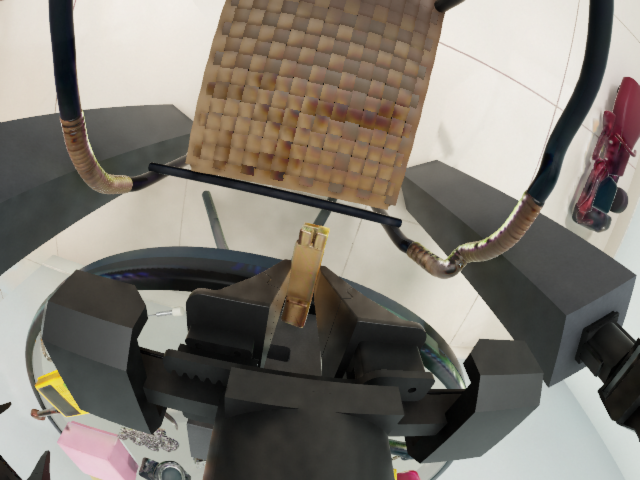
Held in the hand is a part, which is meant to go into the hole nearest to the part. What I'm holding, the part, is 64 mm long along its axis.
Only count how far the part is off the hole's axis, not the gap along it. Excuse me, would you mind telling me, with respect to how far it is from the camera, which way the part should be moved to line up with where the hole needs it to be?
Farther from the camera
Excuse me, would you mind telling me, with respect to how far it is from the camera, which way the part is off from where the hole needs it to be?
Too near the camera
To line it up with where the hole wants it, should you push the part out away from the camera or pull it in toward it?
Push out
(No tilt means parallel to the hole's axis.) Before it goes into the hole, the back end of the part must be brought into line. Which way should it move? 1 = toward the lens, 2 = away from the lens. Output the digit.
2
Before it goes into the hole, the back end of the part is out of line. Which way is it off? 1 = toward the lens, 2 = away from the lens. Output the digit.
1
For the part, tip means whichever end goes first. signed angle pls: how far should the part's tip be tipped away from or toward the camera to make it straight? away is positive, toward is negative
-5°
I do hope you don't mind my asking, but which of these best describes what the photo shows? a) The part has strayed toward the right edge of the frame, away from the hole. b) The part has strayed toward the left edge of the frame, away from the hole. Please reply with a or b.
a
